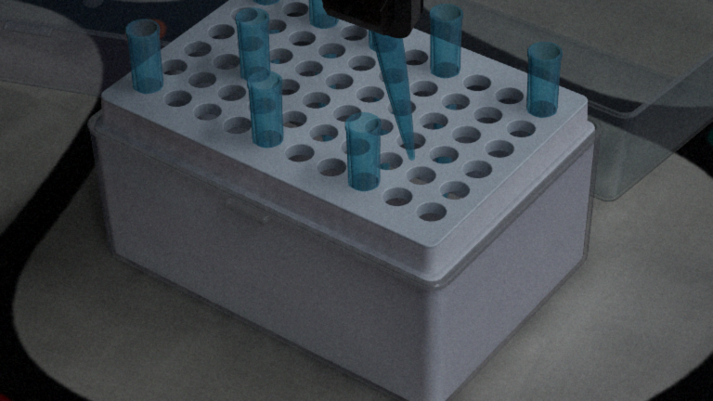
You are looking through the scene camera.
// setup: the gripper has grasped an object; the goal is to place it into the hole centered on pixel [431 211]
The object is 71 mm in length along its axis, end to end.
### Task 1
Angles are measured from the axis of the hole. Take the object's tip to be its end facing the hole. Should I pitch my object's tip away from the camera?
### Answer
No.
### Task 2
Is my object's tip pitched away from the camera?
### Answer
Yes.
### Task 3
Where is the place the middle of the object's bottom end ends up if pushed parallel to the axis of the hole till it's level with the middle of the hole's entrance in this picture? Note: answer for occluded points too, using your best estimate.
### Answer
(411, 204)
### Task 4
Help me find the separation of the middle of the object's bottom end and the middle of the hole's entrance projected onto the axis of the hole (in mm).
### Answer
15 mm
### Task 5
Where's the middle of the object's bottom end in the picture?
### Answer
(412, 158)
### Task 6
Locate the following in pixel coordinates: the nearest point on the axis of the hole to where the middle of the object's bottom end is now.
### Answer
(431, 164)
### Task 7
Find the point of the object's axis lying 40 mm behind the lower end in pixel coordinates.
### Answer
(390, 50)
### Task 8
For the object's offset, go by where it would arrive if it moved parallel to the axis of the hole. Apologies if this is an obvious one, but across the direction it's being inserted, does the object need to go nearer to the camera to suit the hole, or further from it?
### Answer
nearer
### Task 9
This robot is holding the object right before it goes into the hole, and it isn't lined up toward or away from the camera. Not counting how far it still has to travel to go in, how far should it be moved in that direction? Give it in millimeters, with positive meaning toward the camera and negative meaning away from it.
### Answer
+3 mm
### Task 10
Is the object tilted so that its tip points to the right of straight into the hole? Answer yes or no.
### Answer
yes
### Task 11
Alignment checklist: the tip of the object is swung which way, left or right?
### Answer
right
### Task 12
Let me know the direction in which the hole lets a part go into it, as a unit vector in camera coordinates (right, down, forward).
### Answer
[0.02, 0.77, 0.64]
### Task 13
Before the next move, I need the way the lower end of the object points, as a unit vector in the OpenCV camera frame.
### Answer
[0.15, 0.62, 0.77]
